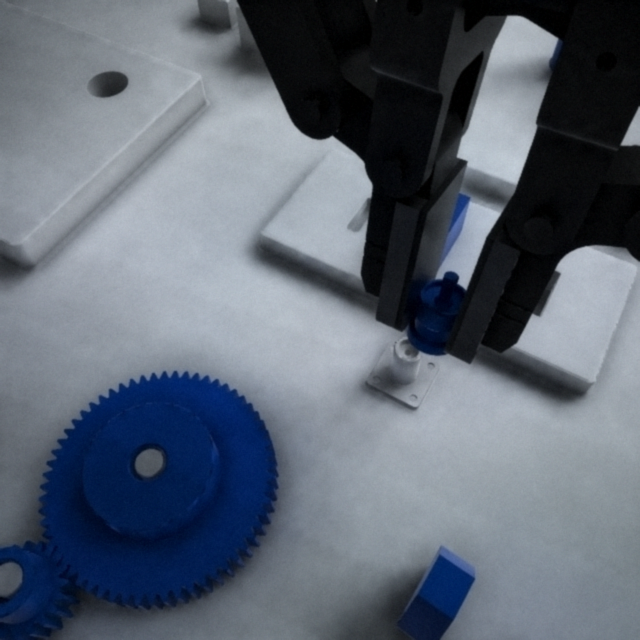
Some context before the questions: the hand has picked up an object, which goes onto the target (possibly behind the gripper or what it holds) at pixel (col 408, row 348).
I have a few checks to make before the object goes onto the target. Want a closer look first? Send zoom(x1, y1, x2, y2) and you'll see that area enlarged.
zoom(280, 220, 500, 440)
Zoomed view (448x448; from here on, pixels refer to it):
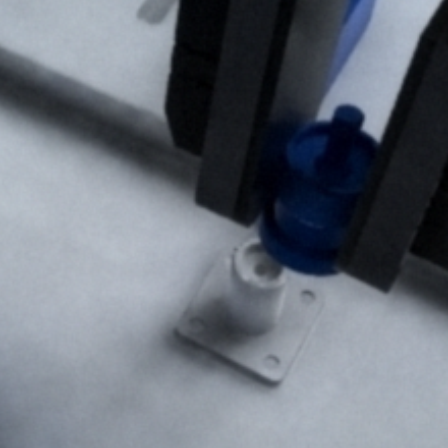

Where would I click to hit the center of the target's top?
(261, 262)

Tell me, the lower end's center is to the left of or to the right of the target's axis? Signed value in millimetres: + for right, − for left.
5.4

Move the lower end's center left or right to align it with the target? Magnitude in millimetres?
5.4 mm left

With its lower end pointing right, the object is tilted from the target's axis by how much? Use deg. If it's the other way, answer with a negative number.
-2

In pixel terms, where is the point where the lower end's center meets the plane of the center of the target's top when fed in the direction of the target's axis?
(295, 294)

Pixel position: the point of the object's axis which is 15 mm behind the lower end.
(337, 153)

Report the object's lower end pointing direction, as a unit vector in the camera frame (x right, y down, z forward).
[-0.06, 0.66, 0.75]

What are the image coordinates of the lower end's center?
(310, 236)

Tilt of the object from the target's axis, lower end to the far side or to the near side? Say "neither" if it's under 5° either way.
near side

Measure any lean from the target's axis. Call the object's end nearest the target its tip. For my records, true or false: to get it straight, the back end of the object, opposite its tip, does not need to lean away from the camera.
True

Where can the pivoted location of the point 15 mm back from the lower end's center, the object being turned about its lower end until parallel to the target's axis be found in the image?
(328, 169)

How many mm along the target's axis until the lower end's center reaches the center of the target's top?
15.8 mm

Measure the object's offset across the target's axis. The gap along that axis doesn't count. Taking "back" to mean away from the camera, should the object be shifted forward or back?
back

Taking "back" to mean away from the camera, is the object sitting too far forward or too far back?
too far forward
